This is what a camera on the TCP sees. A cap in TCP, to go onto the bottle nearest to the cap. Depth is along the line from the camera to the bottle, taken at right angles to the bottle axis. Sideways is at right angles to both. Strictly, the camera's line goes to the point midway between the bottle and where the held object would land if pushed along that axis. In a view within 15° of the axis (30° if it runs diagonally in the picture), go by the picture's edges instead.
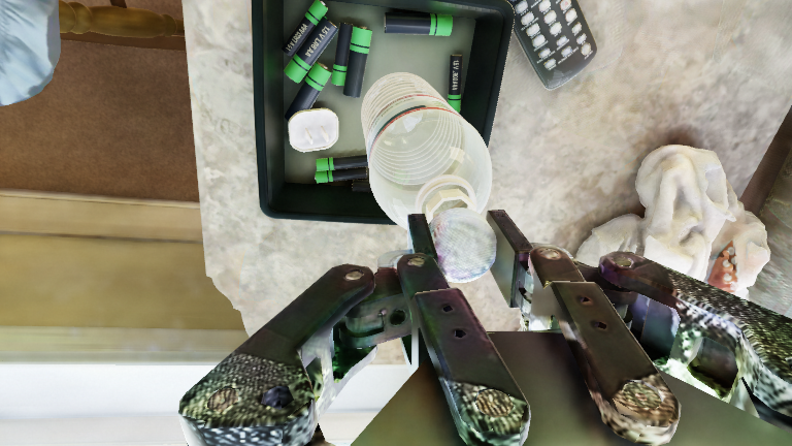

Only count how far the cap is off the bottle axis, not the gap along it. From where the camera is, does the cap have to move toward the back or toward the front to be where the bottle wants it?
back
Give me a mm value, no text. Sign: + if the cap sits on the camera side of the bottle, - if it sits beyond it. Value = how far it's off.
2.2
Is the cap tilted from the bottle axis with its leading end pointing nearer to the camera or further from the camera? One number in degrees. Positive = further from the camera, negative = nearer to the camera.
9
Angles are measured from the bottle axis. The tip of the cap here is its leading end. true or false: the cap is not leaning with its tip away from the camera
false
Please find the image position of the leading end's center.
(457, 240)
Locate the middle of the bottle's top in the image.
(452, 218)
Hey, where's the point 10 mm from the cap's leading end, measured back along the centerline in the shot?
(462, 251)
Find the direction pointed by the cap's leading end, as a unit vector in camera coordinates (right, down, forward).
[-0.06, -0.33, 0.94]
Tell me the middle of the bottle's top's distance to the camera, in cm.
18.2 cm
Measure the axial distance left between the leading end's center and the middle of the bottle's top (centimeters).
2.00 cm
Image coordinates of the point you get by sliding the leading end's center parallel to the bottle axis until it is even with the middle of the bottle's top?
(445, 216)
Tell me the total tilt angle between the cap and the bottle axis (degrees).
10°
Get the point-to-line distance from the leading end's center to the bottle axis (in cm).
0.32 cm
